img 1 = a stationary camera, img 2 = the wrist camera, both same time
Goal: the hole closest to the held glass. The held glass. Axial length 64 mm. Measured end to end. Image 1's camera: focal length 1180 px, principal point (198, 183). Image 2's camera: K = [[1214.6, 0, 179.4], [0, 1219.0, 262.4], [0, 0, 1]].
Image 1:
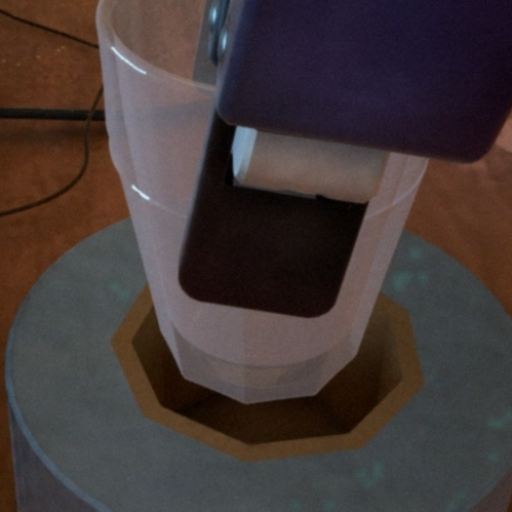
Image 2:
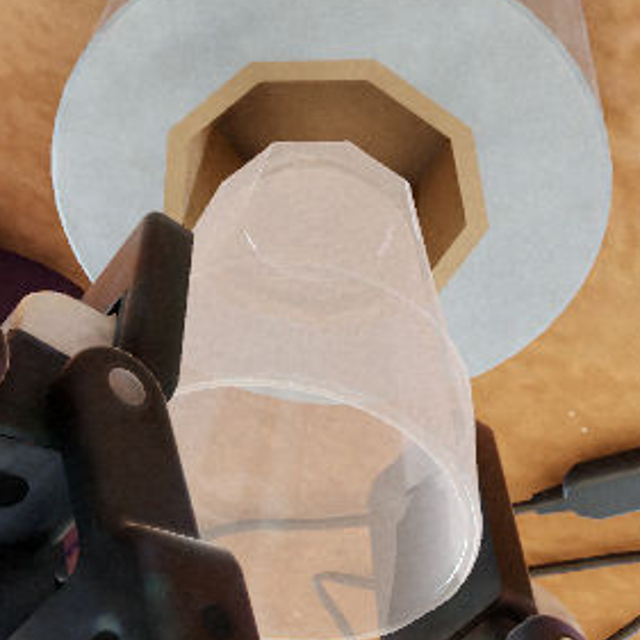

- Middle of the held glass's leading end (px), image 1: (259, 336)
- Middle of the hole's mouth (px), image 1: (267, 344)
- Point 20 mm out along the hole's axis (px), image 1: (274, 254)
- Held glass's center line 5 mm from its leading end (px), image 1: (260, 314)
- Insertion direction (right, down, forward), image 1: [-0.02, 0.82, 0.57]
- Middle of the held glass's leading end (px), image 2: (316, 221)
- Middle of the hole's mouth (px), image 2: (319, 202)
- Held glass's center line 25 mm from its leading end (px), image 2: (302, 321)
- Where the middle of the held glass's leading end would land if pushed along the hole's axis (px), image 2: (318, 212)
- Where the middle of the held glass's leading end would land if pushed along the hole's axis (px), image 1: (258, 347)
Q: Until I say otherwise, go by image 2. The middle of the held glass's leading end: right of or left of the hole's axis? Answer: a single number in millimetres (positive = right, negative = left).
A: 0
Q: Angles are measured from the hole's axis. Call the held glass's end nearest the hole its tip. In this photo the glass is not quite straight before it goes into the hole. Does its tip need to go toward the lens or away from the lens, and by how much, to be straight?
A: Away from the lens, 2°
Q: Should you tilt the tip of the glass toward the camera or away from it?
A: away
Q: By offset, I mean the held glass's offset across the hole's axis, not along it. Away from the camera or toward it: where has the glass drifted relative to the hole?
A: Away from it
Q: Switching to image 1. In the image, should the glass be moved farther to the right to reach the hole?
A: Yes
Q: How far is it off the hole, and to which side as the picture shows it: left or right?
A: 2 mm to the left
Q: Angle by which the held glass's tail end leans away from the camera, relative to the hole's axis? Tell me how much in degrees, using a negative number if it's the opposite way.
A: -1
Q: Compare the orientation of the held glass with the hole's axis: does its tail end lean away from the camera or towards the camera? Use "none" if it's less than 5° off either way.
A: none
